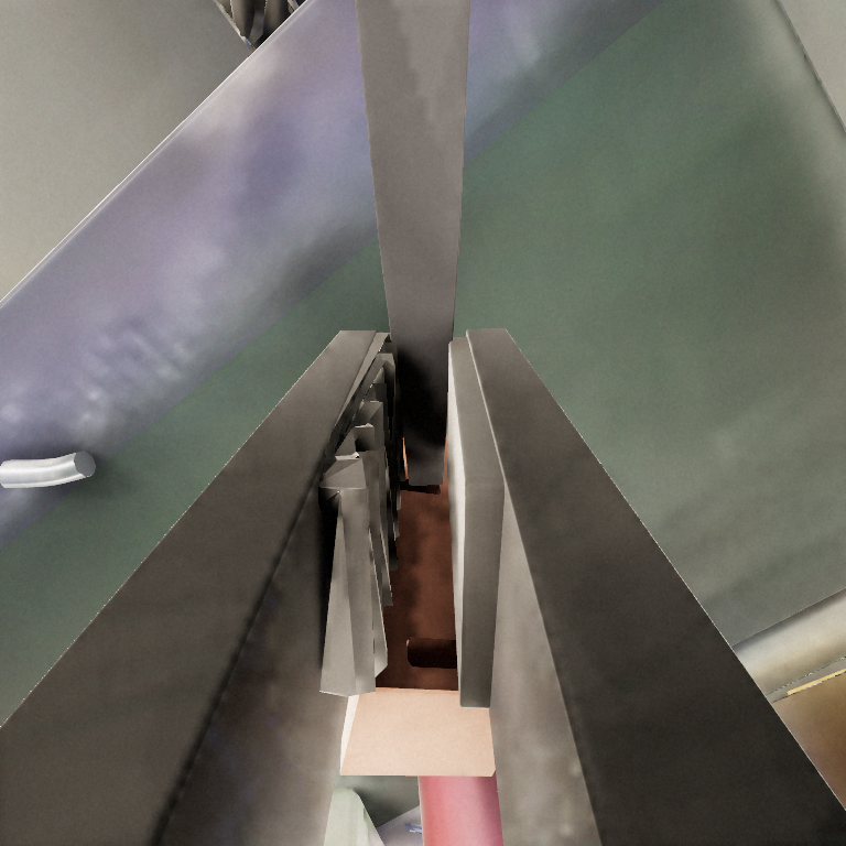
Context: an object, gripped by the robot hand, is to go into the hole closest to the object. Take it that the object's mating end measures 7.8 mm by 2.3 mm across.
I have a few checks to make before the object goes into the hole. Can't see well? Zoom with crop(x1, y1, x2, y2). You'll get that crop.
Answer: crop(320, 330, 500, 510)
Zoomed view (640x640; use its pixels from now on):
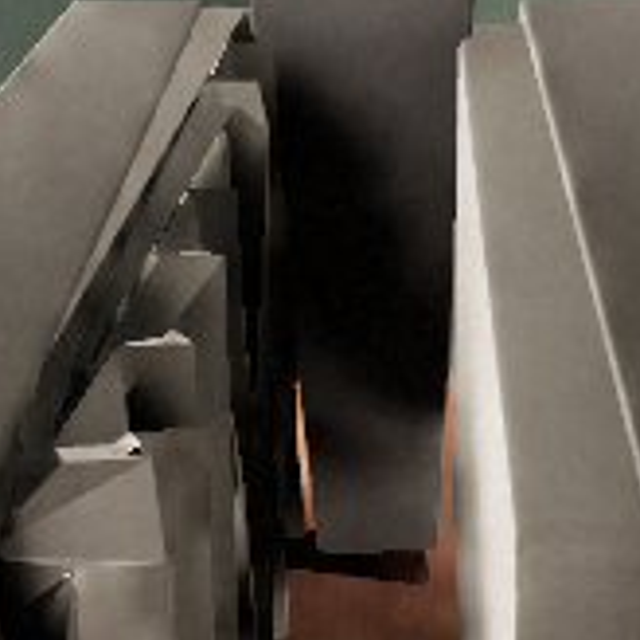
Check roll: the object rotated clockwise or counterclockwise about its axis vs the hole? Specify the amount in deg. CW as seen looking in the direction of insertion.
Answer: clockwise, 4°
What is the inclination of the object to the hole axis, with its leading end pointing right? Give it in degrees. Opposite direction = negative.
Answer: 11
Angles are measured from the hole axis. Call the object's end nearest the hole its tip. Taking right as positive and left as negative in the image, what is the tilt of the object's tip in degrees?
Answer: 11°
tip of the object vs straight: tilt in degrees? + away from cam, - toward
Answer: +17°
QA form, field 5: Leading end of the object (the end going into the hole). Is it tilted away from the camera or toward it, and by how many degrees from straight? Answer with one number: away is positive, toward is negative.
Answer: 17°
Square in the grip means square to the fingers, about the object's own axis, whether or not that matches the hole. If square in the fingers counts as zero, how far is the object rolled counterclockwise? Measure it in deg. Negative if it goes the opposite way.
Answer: 1
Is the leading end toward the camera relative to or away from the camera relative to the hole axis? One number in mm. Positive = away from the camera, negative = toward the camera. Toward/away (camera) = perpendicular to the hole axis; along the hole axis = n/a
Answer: 0.6
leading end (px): (377, 537)
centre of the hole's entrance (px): (345, 554)
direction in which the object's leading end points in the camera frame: [0.02, 0.77, 0.64]
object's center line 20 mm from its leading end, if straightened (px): (458, 222)
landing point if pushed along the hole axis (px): (372, 555)
